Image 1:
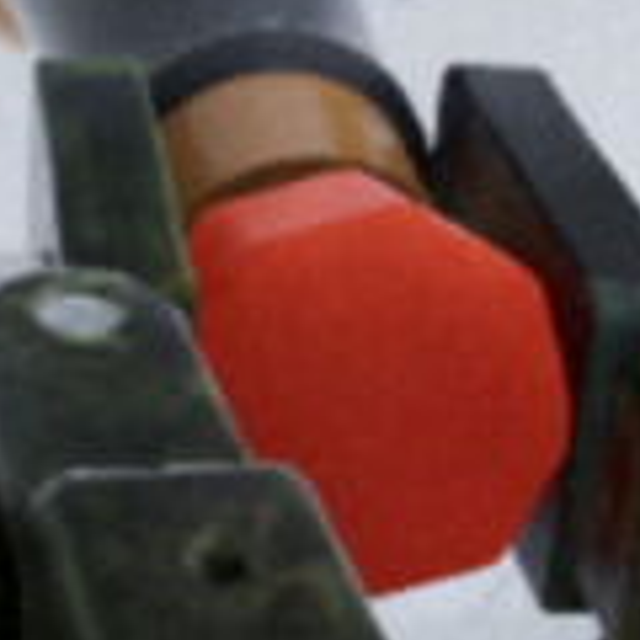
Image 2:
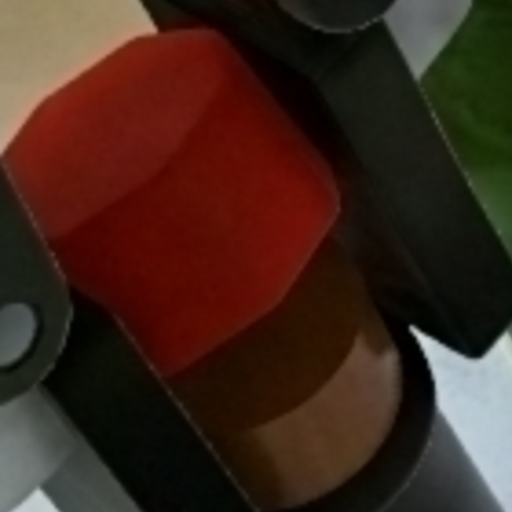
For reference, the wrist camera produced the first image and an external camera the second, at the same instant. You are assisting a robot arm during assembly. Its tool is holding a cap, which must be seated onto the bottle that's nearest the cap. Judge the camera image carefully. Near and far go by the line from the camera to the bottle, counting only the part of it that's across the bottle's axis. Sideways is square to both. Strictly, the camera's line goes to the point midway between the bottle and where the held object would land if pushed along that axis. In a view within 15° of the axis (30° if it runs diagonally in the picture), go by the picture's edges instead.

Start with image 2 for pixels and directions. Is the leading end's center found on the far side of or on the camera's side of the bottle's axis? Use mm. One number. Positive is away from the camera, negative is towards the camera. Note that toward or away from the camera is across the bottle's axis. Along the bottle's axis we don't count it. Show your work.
Image 2: leading end at (207, 264), bottle at (237, 323)
Image 1: leading end at (325, 363), bottle at (300, 290)
Let g be the gap along the axis, d the offset away from image 2's camera, and s the offset to the right in image 2
s ≈ 0.2 mm
In image 2 it looks 4.9 mm out along the axis: 0.64 g + 0.77 d = 4.9
In image 1 it looks 4.9 mm out along the axis: 0.55 g - 0.59 d + 0.59 s = 4.9
Solving: g = 8.2 mm, d = -0.5 mm
=> -0.5
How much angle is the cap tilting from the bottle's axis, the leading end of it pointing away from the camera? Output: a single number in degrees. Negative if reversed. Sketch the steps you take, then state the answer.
Leading end at (207, 264)
10 mm back along its center line: (128, 172)
If it were straight, that would be at (163, 186)
The difference has a component of 37.1 px away from the camera
At about 10.2 px/mm, that's 37.1 / 10.2 = 3.6 mm
Its rear end leans asin(3.6 / 10) = 21° that way, so its leading end points towards the camera
=> -21
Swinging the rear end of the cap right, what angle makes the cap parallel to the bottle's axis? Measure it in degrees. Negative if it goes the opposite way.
10
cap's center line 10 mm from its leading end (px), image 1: (360, 390)
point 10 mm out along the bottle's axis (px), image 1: (331, 372)
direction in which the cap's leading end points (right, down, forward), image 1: [-0.06, -0.12, 0.99]
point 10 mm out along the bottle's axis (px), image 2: (195, 249)
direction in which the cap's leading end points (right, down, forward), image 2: [0.53, 0.67, 0.52]
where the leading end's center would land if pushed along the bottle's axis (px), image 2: (241, 326)
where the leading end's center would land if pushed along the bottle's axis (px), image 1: (300, 296)
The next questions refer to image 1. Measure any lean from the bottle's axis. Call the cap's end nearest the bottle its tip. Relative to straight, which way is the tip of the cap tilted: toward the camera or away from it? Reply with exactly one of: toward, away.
away
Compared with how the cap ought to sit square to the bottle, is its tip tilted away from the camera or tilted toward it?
Away from the camera
